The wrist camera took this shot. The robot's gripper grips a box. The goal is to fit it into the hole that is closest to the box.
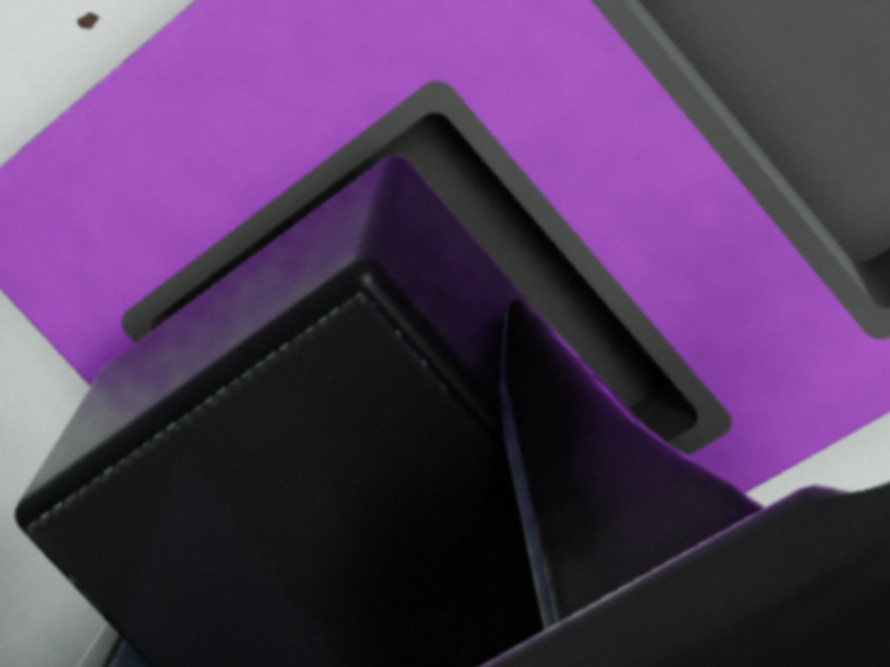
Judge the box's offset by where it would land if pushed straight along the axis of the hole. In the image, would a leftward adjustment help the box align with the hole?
No

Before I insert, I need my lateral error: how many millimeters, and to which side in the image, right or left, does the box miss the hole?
3.4 mm, left

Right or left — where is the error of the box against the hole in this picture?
Left

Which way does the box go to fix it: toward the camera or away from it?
Away from the camera, 1.5 mm.
